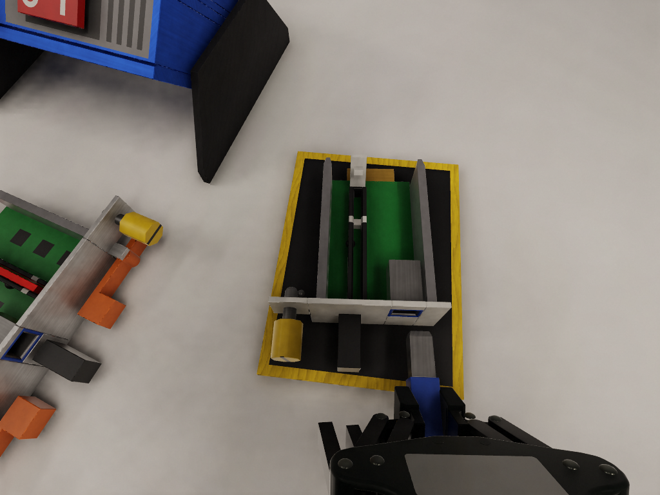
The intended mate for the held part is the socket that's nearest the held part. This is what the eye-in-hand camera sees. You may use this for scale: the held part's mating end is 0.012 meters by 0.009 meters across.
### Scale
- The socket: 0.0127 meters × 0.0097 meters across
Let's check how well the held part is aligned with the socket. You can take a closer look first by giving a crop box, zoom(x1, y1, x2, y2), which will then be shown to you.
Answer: zoom(330, 260, 500, 430)
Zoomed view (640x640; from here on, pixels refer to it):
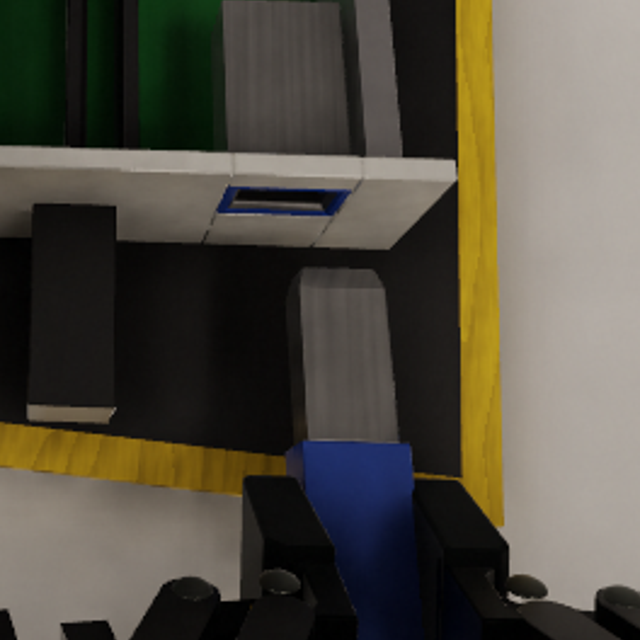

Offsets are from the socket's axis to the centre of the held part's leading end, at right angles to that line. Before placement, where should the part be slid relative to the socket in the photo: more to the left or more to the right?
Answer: It should be slid more to the left.

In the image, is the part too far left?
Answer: No

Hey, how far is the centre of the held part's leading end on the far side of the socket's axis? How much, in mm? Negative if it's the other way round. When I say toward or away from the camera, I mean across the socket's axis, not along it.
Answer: 5.1

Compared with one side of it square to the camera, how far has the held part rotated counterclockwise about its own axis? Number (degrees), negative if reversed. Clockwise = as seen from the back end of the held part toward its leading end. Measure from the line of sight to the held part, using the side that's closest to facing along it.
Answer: -13.3

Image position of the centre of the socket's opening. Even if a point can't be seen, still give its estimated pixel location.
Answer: (282, 202)

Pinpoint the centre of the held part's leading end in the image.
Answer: (332, 273)

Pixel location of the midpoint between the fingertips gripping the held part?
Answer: (348, 542)

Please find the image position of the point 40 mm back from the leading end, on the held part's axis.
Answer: (356, 587)

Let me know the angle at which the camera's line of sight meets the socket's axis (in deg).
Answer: 74.5 deg

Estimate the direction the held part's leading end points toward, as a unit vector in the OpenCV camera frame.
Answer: [0.03, -0.90, 0.44]

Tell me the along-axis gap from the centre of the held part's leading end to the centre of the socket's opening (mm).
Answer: 8.9 mm

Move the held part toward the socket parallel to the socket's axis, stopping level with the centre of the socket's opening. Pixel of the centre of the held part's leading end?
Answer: (328, 211)

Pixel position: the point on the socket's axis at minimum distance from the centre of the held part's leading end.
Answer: (285, 265)

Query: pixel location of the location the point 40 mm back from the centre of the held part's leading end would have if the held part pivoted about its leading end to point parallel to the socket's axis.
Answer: (353, 587)

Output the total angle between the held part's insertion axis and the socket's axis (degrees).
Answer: 0.8 deg
